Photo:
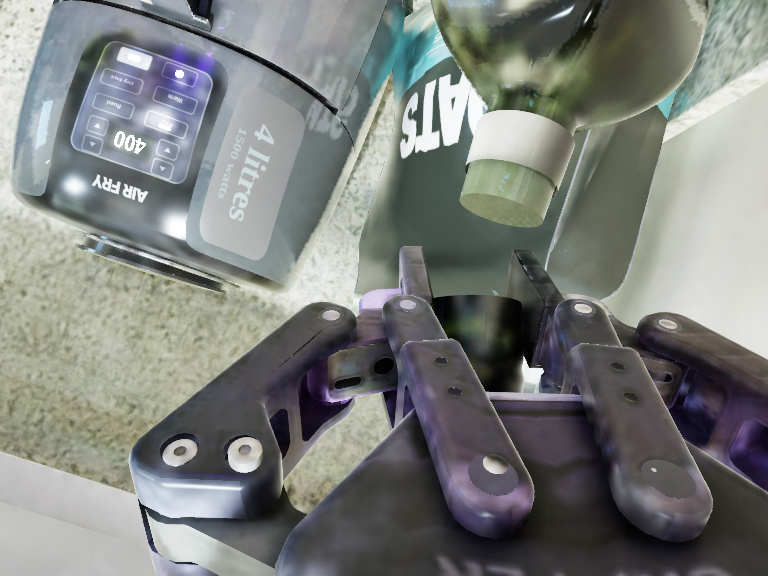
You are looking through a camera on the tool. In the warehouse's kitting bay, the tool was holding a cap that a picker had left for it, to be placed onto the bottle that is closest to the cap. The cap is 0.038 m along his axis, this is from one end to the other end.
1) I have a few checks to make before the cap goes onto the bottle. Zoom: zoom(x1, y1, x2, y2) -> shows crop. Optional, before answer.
zoom(290, 120, 600, 430)
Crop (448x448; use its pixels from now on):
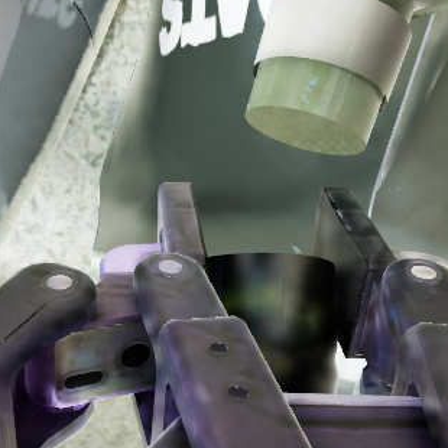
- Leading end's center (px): (259, 267)
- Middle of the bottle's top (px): (304, 131)
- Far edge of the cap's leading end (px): (257, 280)
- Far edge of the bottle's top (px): (298, 148)
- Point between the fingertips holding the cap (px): (250, 221)
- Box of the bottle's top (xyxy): [244, 105, 366, 155]
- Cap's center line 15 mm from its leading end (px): (260, 339)
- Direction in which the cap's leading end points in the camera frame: [0.03, -0.98, 0.22]
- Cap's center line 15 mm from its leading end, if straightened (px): (237, 336)
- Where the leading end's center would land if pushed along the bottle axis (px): (306, 124)
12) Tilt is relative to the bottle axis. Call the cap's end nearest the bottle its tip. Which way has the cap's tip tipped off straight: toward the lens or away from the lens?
Away from the lens, by 5°.
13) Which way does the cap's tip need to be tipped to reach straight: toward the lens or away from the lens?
Toward the lens, by 5°.
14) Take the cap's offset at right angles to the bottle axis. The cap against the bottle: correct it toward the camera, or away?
away
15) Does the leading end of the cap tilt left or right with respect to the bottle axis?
Left
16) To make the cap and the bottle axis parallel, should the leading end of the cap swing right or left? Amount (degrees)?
Right, 18°
